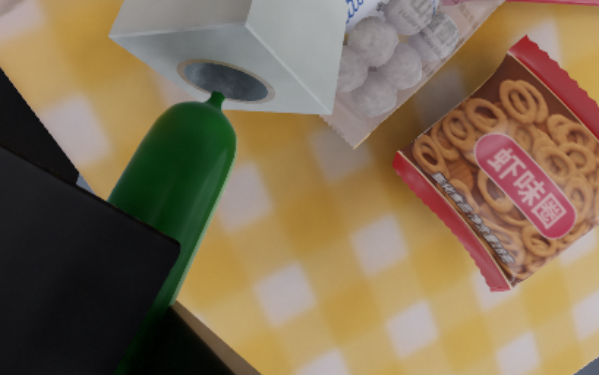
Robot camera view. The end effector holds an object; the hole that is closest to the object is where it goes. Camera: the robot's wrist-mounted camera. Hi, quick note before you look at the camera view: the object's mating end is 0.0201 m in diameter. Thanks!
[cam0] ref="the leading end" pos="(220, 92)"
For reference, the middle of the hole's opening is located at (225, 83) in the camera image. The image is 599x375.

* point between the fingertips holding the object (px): (101, 294)
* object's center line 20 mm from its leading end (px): (181, 168)
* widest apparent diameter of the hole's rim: 87 px
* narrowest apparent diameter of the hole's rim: 30 px
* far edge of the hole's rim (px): (221, 96)
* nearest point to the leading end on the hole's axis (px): (221, 97)
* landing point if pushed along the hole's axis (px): (224, 77)
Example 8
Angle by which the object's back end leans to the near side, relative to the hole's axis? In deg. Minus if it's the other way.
1
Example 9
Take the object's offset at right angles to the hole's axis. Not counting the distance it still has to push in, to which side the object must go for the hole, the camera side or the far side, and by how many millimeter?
To the far side, 3.8 mm.
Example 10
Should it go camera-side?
No.
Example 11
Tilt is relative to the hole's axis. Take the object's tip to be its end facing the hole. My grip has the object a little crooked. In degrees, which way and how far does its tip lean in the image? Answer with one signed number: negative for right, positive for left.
-10°
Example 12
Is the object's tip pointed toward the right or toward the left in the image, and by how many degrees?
Toward the right, 10°
